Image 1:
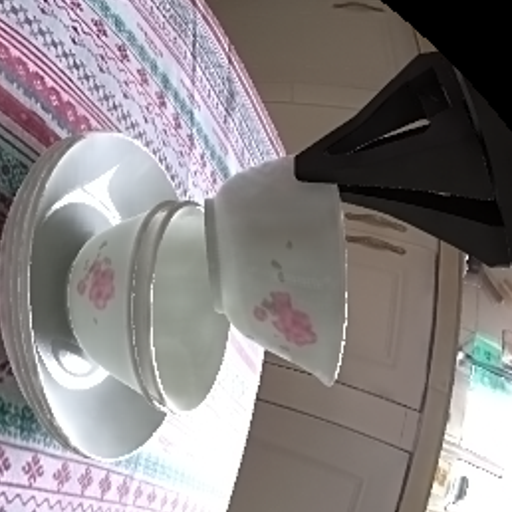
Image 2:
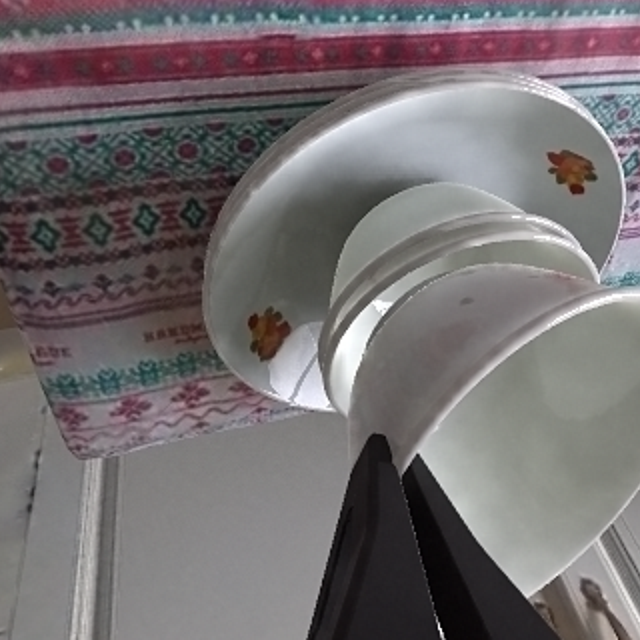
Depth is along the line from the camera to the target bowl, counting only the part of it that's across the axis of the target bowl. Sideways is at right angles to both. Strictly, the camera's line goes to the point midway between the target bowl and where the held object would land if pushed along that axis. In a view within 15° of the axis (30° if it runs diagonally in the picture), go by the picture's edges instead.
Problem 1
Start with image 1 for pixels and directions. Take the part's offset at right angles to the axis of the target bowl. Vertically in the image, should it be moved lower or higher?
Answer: Lower
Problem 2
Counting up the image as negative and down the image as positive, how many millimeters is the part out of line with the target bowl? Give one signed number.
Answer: -27.9 mm
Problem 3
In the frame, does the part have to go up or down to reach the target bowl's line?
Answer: It has to go down in the frame.
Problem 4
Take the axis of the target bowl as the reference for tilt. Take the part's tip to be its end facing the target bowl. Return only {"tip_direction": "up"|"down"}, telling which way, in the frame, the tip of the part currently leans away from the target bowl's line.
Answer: {"tip_direction": "down"}
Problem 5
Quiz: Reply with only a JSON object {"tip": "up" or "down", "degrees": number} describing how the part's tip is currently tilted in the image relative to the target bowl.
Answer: {"tip": "down", "degrees": 4}
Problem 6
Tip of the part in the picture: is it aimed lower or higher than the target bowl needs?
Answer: lower
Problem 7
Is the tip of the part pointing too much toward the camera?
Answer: Yes
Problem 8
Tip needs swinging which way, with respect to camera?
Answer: Away from the camera.
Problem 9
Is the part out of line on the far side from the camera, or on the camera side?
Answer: On the camera side, 10.1 mm.
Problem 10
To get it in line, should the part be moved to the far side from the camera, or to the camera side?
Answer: To the far side from the camera, 10.1 mm.
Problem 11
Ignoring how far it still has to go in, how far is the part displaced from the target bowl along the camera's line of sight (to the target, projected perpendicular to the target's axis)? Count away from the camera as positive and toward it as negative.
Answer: -10.1 mm
